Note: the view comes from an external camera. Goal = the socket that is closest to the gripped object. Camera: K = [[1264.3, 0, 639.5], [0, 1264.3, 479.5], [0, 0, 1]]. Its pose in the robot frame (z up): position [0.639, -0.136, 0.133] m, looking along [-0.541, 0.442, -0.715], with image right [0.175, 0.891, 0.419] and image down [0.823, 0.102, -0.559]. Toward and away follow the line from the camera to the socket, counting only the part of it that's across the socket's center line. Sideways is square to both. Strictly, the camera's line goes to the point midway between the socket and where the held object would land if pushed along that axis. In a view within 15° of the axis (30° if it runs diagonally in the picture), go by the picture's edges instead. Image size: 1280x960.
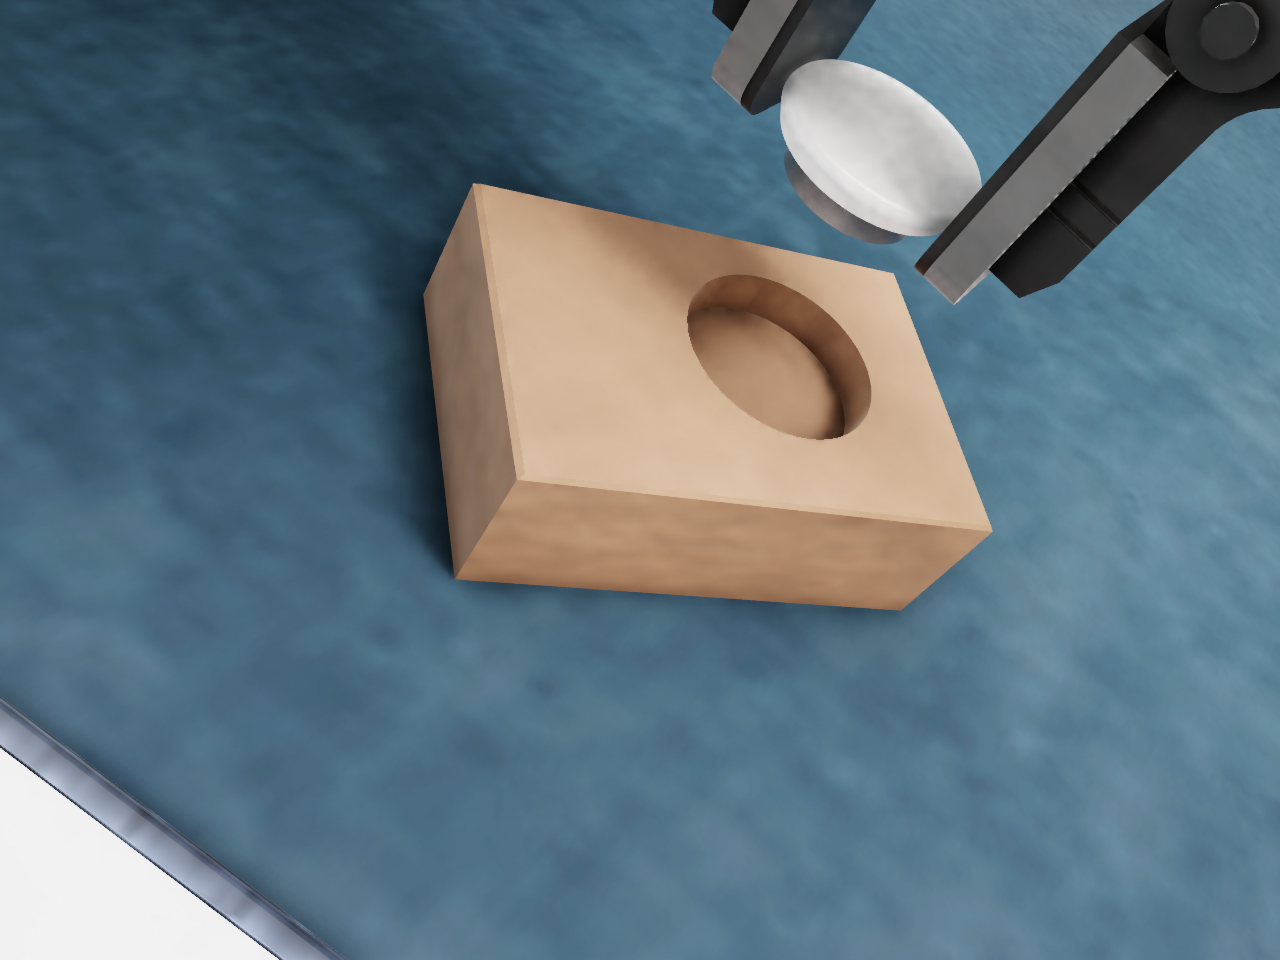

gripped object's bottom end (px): (849, 188)
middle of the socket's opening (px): (781, 354)
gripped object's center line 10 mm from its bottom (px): (892, 130)
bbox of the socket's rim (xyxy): [687, 274, 871, 439]
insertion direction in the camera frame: [-0.42, 0.56, 0.72]
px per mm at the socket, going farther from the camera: 4.3
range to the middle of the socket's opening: 18.1 cm
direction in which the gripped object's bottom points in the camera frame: [-0.41, 0.56, 0.72]
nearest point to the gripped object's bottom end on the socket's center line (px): (880, 228)
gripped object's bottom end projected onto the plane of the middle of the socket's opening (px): (754, 316)
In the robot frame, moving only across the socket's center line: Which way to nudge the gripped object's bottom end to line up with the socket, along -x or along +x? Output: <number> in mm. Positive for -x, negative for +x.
-6.5
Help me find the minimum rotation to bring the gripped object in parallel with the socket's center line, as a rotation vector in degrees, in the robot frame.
[0, 0, 0]
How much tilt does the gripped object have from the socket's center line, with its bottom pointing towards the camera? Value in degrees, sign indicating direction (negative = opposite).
-1
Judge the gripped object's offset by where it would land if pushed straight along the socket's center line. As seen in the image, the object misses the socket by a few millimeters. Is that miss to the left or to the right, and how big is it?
To the left, 6.3 mm
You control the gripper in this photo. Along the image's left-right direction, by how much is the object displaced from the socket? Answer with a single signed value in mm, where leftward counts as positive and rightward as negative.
+6.3 mm
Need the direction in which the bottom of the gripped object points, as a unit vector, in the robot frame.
[-0.01, 0.01, -1.00]
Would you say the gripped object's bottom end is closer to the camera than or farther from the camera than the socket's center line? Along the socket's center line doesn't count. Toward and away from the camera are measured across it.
farther
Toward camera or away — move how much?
3.2 mm toward the camera.
